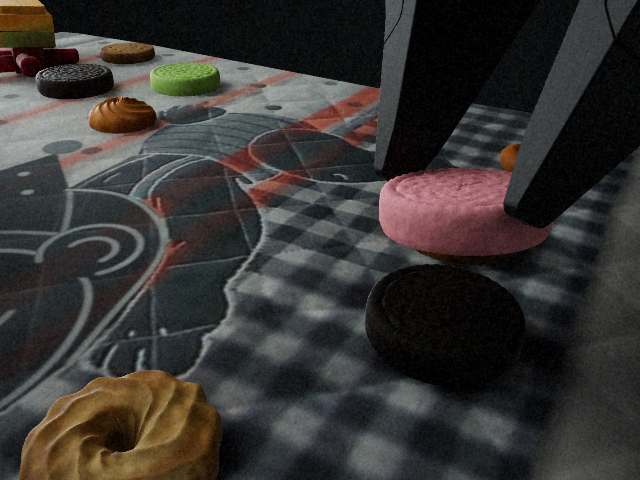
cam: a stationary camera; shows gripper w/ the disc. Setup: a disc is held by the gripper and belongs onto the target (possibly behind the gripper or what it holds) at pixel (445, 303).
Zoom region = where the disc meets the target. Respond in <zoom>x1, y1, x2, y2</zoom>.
<zoom>280, 150, 570, 440</zoom>
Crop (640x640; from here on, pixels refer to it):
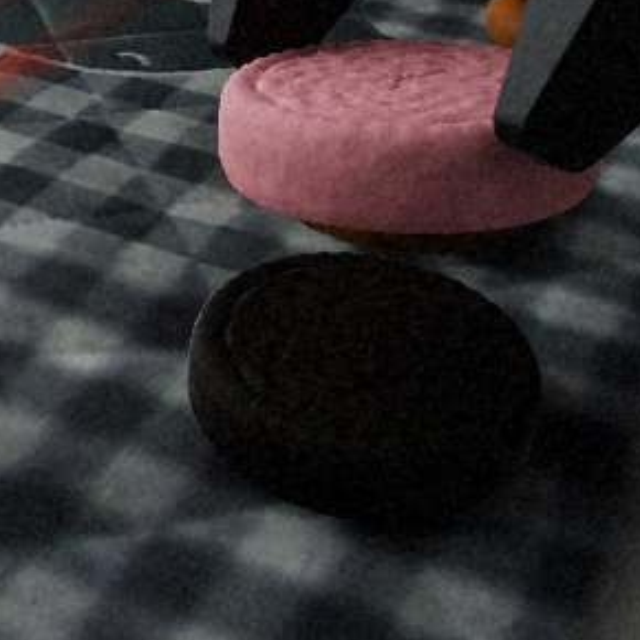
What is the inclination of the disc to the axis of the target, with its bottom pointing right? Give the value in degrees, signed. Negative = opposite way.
7
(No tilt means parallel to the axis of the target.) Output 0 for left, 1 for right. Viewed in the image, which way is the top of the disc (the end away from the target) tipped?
0
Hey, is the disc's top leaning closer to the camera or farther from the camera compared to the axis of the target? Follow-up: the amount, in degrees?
farther, 10°
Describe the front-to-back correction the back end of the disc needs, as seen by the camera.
Leaning toward the camera
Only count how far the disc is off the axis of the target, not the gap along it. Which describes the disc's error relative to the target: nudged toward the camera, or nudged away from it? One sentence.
It's nudged toward the camera.
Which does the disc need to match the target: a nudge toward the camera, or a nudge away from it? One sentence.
It needs a nudge away from the camera.
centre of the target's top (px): (365, 338)
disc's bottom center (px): (403, 168)
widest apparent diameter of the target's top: 348 px
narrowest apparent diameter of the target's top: 200 px
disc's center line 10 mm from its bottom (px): (407, 78)
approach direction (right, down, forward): [-0.02, 0.86, 0.51]
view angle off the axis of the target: 54°
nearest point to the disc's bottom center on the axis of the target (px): (396, 155)
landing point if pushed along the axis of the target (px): (371, 354)
